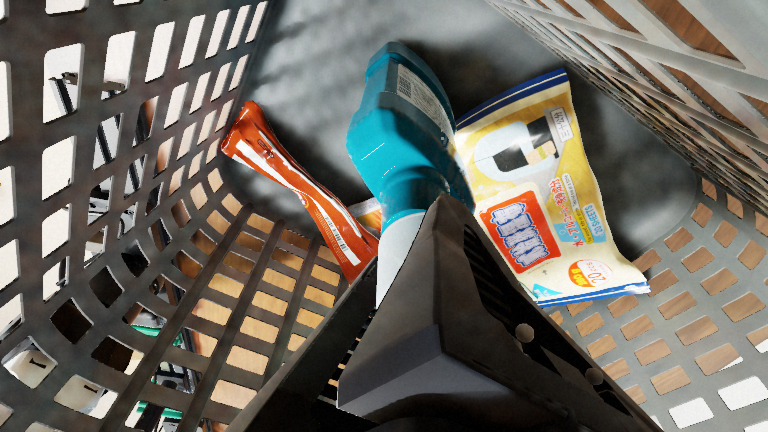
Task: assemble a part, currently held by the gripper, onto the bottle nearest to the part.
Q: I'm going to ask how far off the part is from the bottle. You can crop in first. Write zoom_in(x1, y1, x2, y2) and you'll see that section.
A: zoom_in(350, 160, 500, 310)
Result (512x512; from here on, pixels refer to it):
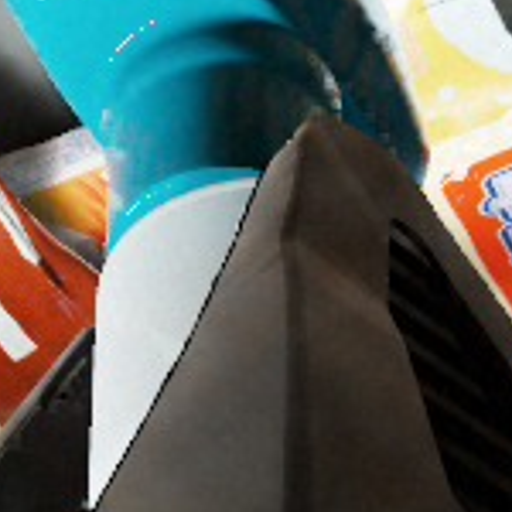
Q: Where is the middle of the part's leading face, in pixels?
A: (255, 294)
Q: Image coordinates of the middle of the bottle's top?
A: (224, 269)
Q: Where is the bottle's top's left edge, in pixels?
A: (104, 272)
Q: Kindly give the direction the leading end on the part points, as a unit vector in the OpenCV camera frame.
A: [0.01, -0.66, 0.75]
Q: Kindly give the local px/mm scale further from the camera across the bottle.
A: 7.0
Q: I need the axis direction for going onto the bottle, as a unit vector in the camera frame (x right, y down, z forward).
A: [0.05, -0.61, 0.79]
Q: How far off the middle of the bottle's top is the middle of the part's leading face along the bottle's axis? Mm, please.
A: 3.6 mm
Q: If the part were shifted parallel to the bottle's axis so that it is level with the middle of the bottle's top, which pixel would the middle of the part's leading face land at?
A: (254, 271)
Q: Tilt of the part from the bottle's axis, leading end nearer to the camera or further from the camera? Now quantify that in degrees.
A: Nearer, 3.5°
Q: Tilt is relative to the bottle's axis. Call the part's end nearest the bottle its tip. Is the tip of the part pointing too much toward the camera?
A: Yes
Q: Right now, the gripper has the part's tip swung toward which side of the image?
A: Left
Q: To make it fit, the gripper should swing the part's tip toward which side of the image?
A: Right
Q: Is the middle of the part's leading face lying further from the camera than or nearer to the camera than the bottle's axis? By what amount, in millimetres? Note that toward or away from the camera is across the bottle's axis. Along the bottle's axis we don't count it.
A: Further, 0.4 mm
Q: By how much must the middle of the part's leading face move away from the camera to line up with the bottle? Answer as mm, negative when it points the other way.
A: -0.4
